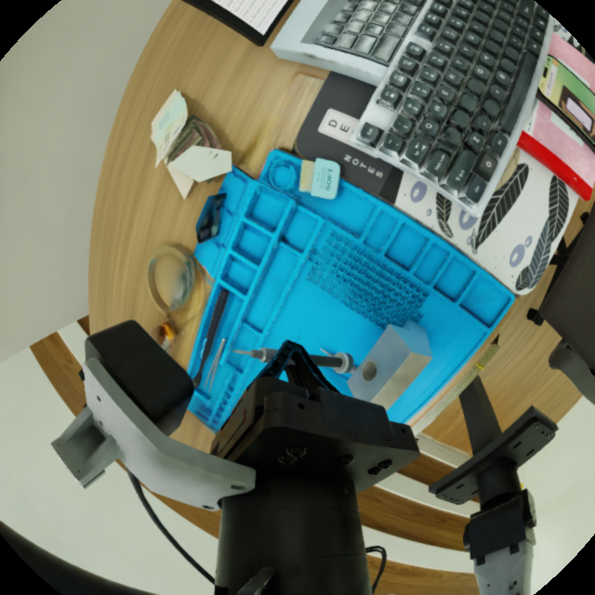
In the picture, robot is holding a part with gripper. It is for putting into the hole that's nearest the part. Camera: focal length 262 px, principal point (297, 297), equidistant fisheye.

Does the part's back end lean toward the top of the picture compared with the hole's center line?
No
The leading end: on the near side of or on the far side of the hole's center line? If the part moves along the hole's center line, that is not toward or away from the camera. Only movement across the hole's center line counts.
Near side
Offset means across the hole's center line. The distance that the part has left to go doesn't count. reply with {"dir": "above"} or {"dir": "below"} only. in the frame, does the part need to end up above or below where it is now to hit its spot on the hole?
{"dir": "below"}
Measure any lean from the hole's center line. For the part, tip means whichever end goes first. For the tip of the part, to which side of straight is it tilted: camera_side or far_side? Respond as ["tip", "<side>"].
["tip", "far_side"]
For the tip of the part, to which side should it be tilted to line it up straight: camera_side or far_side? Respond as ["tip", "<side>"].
["tip", "camera_side"]
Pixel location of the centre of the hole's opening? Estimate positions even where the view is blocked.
(369, 371)
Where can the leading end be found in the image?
(346, 363)
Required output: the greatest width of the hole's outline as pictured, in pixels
21
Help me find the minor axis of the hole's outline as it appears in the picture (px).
13
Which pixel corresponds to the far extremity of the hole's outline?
(362, 369)
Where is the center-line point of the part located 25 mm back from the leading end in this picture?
(323, 361)
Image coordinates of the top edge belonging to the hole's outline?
(371, 361)
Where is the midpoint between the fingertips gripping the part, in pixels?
(287, 352)
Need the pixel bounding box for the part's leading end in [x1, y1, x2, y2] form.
[339, 352, 354, 373]
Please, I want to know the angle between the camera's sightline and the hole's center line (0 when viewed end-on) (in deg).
49
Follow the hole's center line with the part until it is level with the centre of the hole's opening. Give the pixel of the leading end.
(372, 368)
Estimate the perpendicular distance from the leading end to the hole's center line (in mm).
4.9
